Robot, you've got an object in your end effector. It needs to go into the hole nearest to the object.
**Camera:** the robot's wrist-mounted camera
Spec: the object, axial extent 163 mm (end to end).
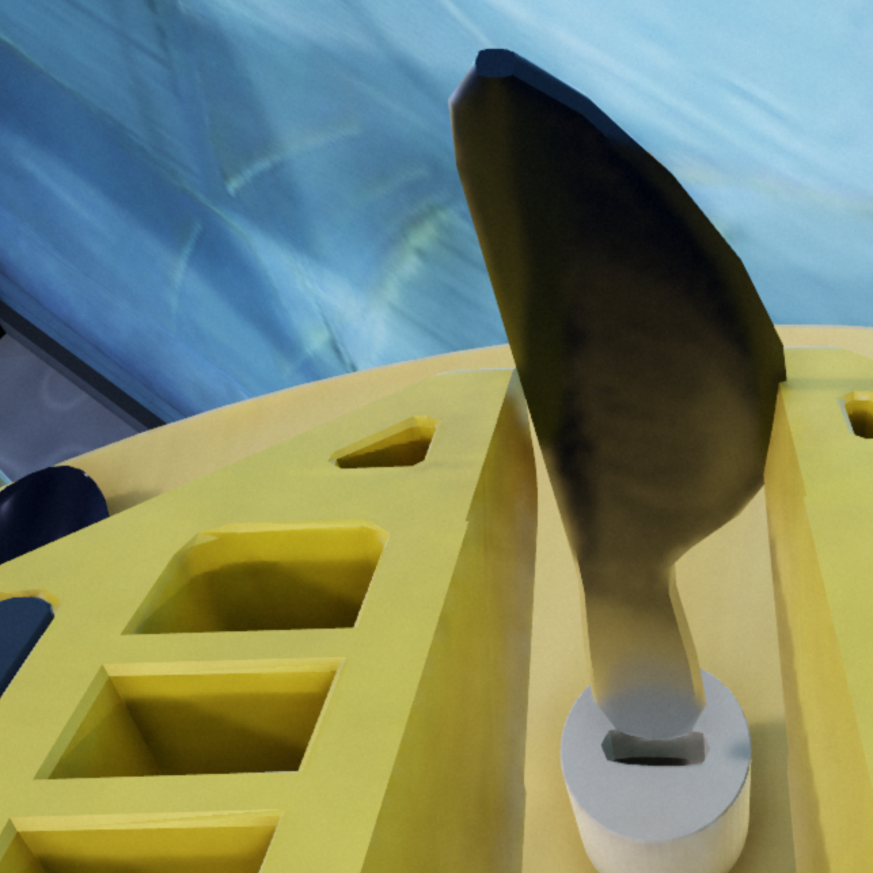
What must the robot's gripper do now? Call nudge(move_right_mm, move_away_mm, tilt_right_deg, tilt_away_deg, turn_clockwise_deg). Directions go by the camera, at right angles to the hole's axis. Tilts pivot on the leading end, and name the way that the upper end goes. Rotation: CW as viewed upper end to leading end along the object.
nudge(-0.1, 2.1, -1, 9, 0)
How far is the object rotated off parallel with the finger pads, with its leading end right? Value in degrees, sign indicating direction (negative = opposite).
-2
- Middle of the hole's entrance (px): (655, 746)
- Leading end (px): (654, 729)
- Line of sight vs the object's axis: 10°
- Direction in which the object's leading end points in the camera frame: [-0.02, 0.34, 0.94]
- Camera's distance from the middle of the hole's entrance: 24.0 cm
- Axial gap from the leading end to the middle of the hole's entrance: 14 mm
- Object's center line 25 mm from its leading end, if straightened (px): (646, 662)
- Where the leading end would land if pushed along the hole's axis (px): (657, 761)
